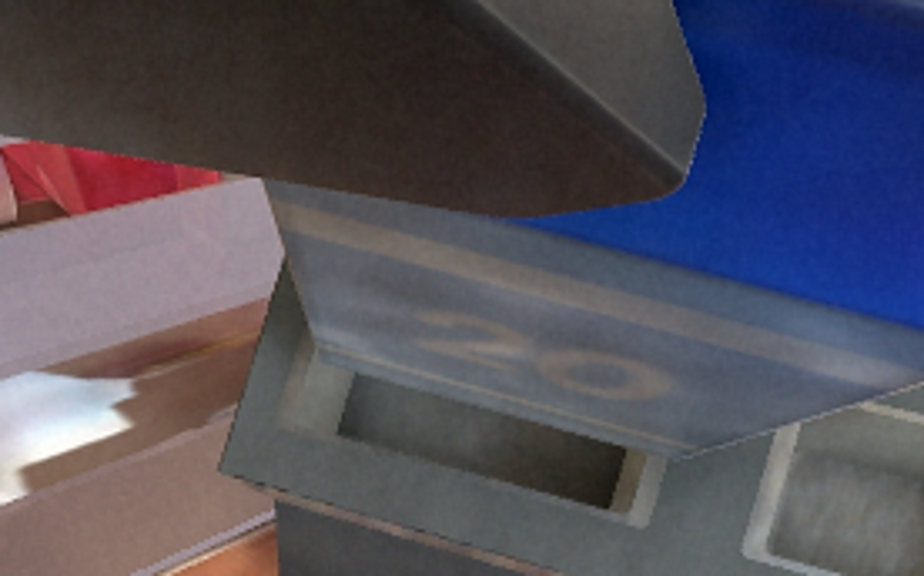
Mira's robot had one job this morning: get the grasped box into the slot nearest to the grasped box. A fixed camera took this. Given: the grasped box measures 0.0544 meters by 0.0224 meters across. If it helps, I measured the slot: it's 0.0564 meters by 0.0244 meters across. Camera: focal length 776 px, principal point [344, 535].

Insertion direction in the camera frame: [0.19, 0.08, 0.98]
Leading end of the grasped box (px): [517, 338]

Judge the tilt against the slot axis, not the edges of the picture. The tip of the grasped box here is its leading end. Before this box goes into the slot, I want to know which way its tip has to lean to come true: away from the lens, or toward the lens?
Toward the lens

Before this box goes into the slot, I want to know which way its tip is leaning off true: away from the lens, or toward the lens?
Away from the lens

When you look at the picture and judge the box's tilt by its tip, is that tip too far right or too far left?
The tip is too far left.

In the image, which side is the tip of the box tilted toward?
Left

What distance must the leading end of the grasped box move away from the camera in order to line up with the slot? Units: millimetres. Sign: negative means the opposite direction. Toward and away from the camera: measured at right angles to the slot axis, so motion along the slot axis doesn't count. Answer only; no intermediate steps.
-5.2

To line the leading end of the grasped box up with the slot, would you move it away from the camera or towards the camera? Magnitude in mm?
5.2 mm towards
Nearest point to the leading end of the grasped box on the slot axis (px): [472, 374]
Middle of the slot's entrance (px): [474, 396]
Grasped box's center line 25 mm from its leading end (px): [556, 277]

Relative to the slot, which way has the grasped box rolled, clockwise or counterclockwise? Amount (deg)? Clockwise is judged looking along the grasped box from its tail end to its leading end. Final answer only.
1° counterclockwise

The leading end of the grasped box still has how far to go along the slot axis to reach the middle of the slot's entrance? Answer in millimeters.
Can't tell exactly from nearly end-on: probably 0 to 14 mm. A look from the side would settle it.
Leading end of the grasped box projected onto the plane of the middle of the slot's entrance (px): [515, 362]

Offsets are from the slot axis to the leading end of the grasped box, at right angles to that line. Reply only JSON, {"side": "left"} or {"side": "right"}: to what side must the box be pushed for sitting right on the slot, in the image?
{"side": "left"}

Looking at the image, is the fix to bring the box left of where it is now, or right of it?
The fix is to bring it left.
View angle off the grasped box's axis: 18°
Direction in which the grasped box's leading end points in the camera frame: [0.05, 0.02, 1.00]
